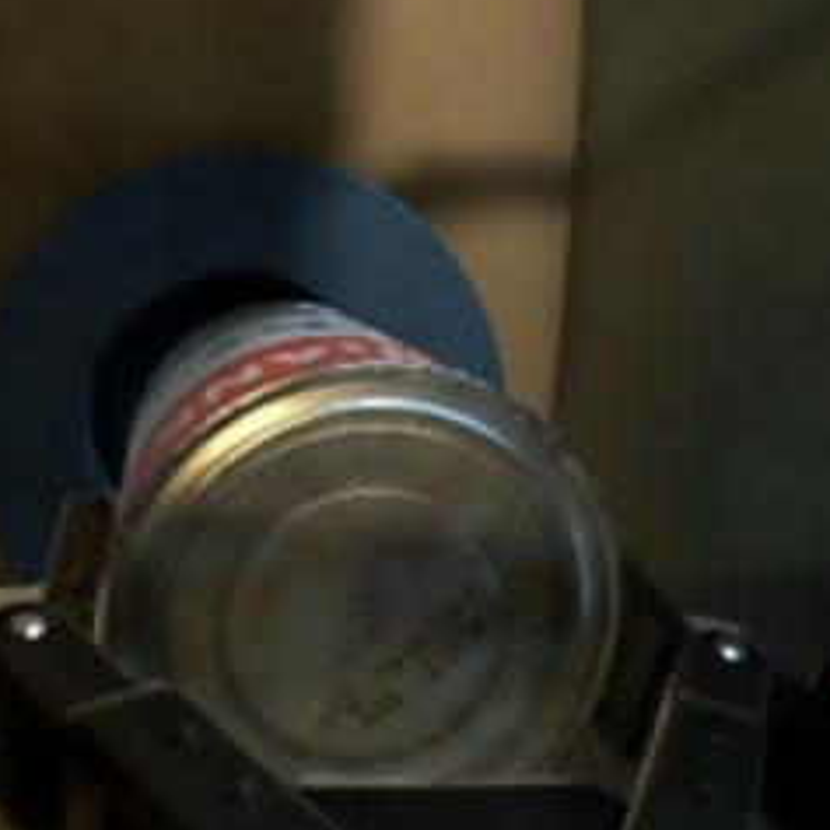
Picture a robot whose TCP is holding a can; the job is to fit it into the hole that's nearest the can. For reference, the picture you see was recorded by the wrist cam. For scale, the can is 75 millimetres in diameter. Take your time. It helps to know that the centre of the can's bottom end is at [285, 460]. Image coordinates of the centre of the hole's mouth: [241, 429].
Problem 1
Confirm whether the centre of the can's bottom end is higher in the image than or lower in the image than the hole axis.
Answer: lower
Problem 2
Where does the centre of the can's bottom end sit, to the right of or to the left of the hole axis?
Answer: right
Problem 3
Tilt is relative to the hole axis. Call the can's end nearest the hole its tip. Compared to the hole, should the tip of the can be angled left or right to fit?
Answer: Left.
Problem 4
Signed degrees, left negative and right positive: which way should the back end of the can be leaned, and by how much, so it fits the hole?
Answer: +1.5°
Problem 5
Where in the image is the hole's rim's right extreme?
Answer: [395, 428]
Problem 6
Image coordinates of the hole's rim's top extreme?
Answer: [242, 270]
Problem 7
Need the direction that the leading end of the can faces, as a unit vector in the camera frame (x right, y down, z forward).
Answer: [-0.03, -0.26, 0.97]
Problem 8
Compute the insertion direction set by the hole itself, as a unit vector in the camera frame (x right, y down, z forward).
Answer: [-0.06, -0.25, 0.97]
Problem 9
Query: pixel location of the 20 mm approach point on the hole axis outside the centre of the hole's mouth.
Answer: [250, 445]
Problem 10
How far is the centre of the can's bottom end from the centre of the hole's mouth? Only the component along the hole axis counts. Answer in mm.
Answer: Unclear when looking along the axis: probably 0 to 23 mm. A side view would settle it.
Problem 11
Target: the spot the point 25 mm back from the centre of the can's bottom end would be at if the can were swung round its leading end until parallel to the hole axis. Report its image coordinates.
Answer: [300, 484]
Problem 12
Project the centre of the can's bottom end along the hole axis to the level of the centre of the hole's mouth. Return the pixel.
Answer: [283, 457]
